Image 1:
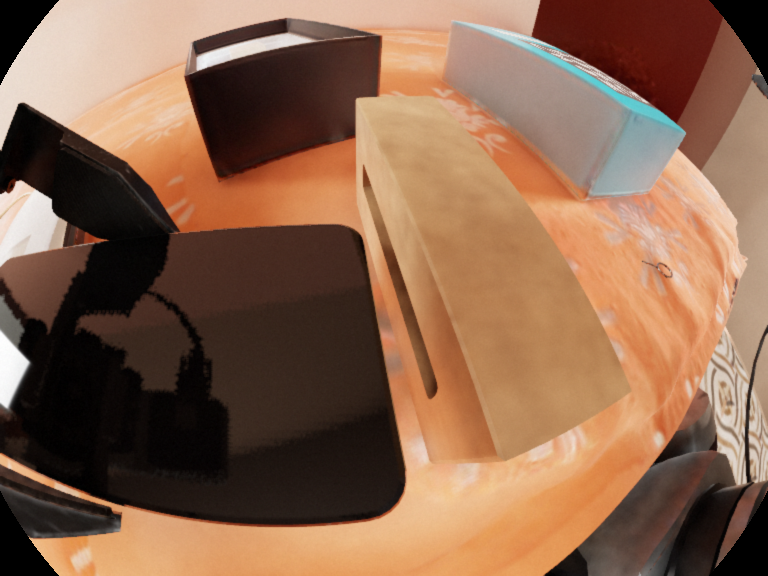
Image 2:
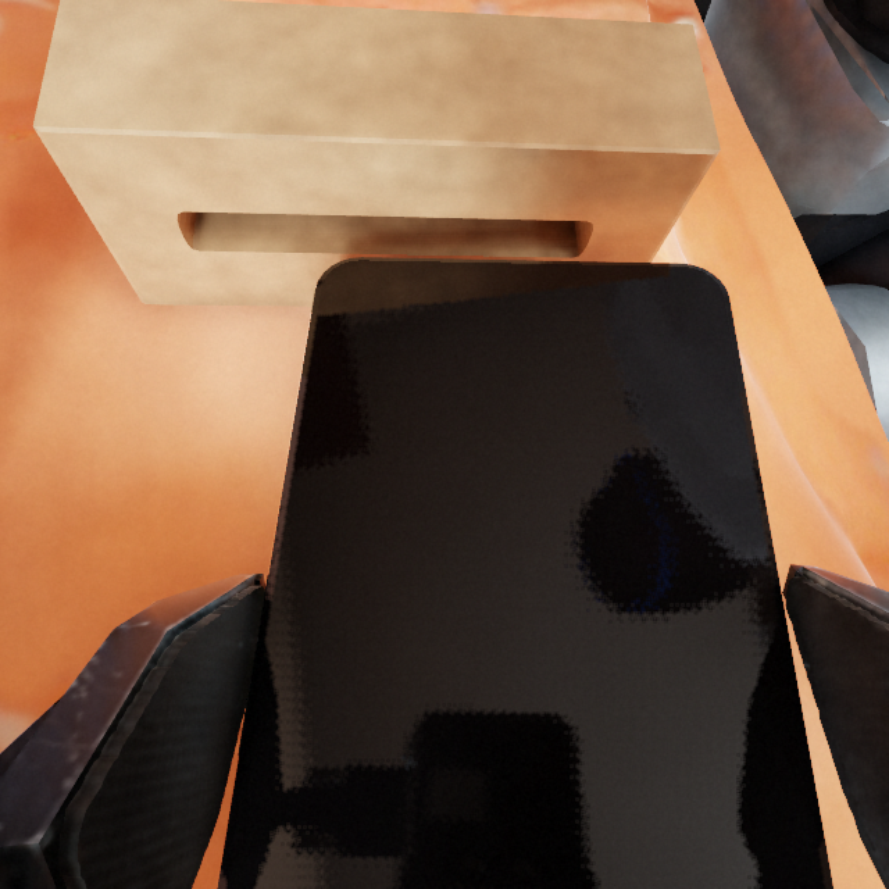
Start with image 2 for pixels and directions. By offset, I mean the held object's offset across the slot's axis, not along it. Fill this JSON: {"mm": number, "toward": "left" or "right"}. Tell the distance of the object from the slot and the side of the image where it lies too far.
{"mm": 23.2, "toward": "right"}

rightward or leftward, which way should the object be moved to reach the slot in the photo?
leftward

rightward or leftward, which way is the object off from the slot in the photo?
rightward

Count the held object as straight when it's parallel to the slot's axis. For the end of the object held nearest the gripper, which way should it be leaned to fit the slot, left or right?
right

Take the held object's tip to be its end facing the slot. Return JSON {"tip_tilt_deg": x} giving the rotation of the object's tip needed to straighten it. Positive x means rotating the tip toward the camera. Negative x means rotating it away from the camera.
{"tip_tilt_deg": 6}

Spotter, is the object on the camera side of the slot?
No

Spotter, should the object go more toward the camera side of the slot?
Yes

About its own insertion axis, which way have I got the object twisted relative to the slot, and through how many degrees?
Counterclockwise, through 6 degrees.

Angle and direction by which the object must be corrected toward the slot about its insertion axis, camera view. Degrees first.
6° clockwise

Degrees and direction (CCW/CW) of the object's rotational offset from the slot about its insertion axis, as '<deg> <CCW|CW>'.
6 CCW
